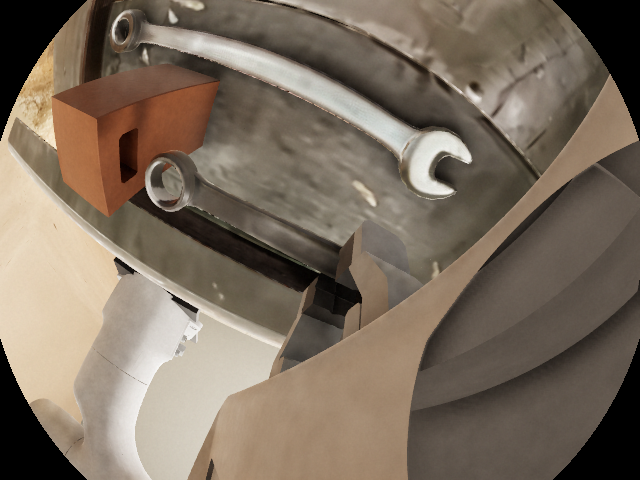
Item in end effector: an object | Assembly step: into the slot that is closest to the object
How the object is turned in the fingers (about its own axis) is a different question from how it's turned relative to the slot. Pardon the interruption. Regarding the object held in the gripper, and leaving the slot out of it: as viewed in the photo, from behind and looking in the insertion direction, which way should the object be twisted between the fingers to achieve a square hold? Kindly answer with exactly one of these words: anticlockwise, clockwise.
anticlockwise
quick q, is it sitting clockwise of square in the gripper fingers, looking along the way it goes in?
yes
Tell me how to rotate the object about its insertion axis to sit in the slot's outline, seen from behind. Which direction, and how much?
Counterclockwise, 14.6 degrees
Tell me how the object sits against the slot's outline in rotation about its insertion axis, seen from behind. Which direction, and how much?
Clockwise, 14.6 degrees
